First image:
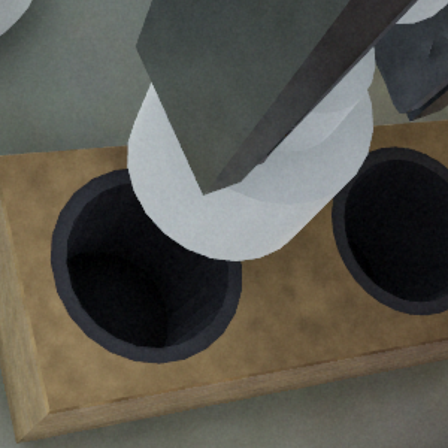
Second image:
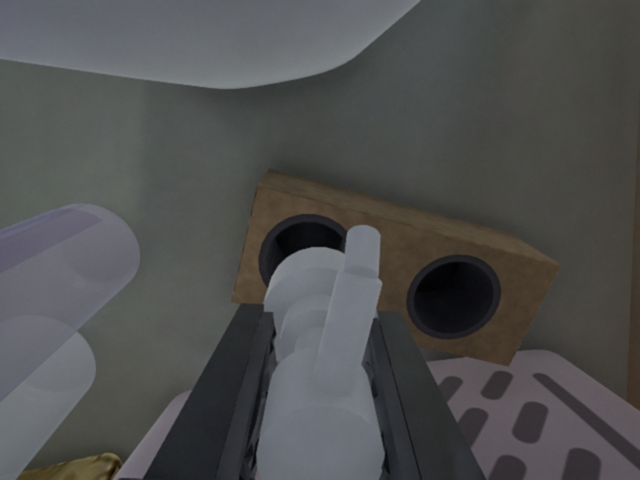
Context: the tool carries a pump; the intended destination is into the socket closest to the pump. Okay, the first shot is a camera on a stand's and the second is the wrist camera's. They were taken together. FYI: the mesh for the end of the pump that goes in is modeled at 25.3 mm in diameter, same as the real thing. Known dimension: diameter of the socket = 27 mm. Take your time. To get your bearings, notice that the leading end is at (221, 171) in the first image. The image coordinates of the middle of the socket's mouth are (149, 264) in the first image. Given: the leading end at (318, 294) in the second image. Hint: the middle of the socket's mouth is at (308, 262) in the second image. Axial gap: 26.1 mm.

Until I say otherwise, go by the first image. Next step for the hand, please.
Tilt the pump's tail end 2.6 degrees to the right and 5.1 degrees toward the bottom of the picture, pivoting on its leading end. Shift the pump 1.5 mm to the left and 3.2 mm toward the bottom of the picture. Then slide it straight in.
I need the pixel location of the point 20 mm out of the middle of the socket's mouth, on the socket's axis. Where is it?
(193, 212)
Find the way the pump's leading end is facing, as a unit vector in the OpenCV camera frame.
[-0.24, 0.25, 0.94]
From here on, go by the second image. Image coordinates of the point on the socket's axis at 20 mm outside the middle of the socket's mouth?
(307, 291)
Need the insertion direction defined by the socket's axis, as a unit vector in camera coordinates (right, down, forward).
[-0.02, -0.32, 0.95]
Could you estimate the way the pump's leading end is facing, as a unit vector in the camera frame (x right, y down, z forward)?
[-0.02, -0.23, 0.97]
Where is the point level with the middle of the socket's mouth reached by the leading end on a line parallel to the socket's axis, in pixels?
(317, 256)
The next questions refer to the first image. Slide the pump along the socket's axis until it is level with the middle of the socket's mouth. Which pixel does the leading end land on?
(159, 245)
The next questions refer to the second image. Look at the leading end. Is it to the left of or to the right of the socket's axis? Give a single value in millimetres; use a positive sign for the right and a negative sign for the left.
+2.9
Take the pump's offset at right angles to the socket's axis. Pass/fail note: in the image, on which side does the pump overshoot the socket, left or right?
Right
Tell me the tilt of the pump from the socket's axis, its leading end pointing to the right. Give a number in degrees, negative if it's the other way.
-0.1
